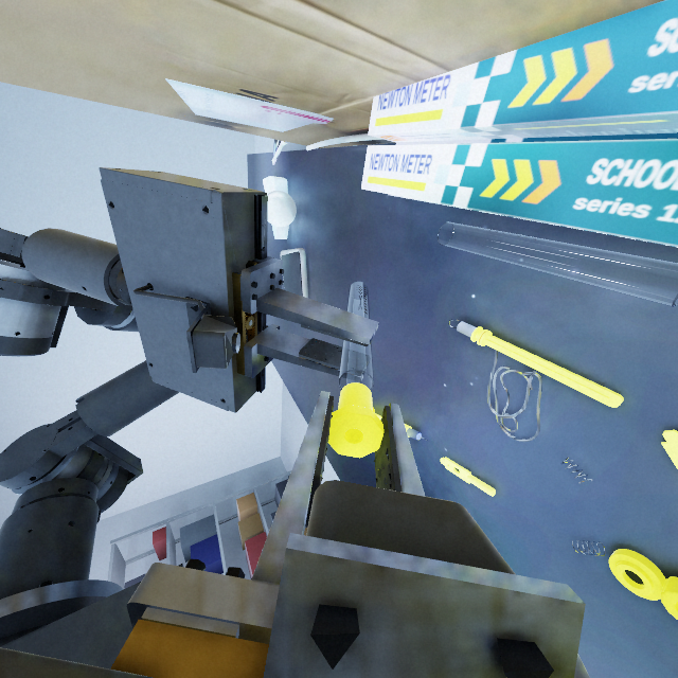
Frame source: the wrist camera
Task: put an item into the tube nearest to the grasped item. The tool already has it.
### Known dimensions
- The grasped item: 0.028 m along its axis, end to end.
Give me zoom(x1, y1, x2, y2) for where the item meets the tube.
zoom(280, 340, 400, 460)
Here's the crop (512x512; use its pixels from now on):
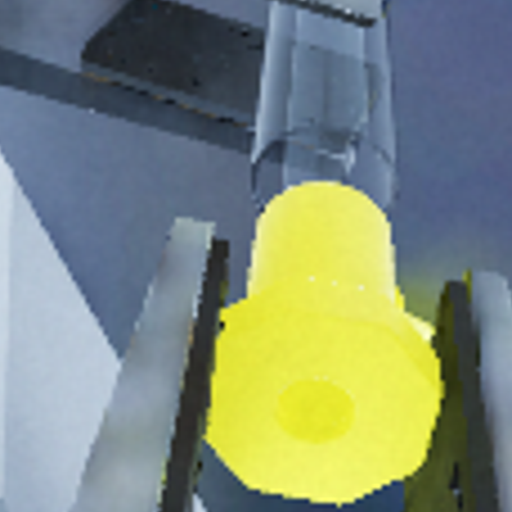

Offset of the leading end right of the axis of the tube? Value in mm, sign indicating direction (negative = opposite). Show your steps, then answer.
Leading end at (323, 238), tube at (324, 187)
Gap along the axis ≈ 9.3 mm
Pushed straight in, it lands at (324, 187)
Its miss has a component of 0.4 px right
Scale that way ≈ 7.94 px/mm
Offset = 0.4 / 7.94 = 0.1 mm
So: 0.1

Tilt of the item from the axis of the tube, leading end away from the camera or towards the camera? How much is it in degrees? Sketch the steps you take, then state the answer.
Leading end at (323, 238)
20 mm back along its center line: (318, 352)
If it were straight, that would be at (320, 368)
The difference has a component of 15.0 px towards the camera
At about 6.87 px/mm, that's 15.0 / 6.87 = 2.2 mm
Its tail end leans asin(2.2 / 20) = 6° that way, so its leading end points away from the camera
So: 6 deg away

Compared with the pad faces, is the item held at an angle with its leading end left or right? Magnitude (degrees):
0 deg

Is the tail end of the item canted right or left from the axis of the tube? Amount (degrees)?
1 deg left

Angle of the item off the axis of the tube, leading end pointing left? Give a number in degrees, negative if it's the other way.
-1
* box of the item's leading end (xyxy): [256, 180, 390, 293]
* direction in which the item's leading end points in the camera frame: [0.08, -0.40, 0.91]
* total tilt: 6 deg
